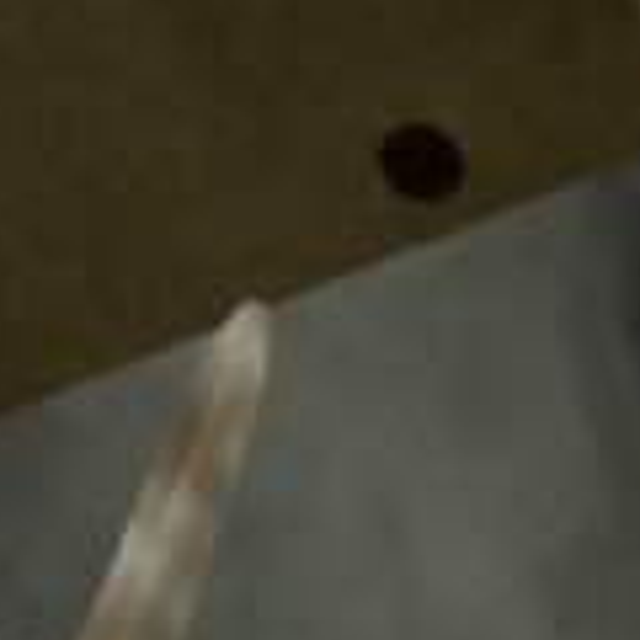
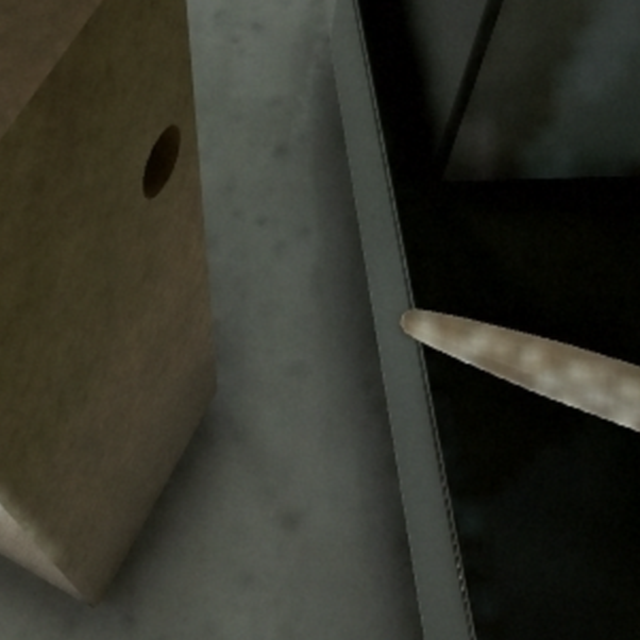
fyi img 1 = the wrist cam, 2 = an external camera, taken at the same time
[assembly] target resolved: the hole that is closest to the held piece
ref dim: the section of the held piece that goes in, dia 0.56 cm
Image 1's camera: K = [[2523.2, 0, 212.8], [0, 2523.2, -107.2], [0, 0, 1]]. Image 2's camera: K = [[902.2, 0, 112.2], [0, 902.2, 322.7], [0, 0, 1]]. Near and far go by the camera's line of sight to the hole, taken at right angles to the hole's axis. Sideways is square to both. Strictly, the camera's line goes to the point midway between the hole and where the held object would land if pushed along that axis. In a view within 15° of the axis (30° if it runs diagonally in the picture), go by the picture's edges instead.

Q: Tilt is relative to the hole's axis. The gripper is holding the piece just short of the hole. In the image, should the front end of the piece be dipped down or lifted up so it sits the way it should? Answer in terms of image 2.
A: up

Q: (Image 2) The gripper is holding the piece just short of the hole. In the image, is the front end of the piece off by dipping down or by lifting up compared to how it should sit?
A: down

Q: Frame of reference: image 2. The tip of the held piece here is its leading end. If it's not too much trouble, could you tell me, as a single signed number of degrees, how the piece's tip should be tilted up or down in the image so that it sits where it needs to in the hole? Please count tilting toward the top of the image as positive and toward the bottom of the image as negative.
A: +4°

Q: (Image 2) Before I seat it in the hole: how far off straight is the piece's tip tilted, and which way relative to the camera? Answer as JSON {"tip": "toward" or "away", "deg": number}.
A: {"tip": "away", "deg": 19}

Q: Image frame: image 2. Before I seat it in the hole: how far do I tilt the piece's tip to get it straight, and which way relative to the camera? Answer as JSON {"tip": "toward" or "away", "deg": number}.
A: {"tip": "toward", "deg": 19}

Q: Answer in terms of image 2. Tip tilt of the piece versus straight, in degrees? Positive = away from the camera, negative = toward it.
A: +19°

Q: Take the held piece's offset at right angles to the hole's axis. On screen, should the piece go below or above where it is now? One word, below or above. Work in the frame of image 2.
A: above

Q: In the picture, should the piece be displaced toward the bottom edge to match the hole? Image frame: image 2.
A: No

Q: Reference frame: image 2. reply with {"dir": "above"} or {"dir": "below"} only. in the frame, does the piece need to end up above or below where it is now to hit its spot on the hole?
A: {"dir": "above"}

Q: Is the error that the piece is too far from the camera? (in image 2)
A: Yes

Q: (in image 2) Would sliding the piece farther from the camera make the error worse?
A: Yes
